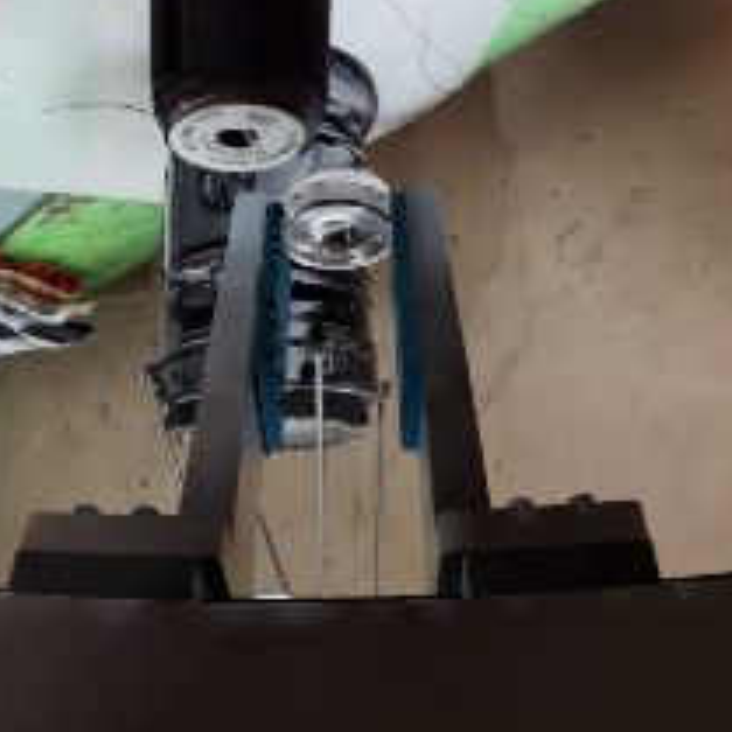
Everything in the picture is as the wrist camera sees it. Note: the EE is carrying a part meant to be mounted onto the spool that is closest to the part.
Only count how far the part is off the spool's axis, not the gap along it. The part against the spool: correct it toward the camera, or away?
away

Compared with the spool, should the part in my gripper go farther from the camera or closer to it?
It should go farther from the camera.

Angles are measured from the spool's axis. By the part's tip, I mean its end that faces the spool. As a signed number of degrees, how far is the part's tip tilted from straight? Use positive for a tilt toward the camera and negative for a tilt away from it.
-12°

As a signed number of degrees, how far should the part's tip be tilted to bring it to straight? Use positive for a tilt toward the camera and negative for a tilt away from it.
+12°

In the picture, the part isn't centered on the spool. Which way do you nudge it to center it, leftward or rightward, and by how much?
Leftward, 19 mm

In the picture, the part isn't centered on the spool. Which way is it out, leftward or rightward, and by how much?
Rightward, 19 mm

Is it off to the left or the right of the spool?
right
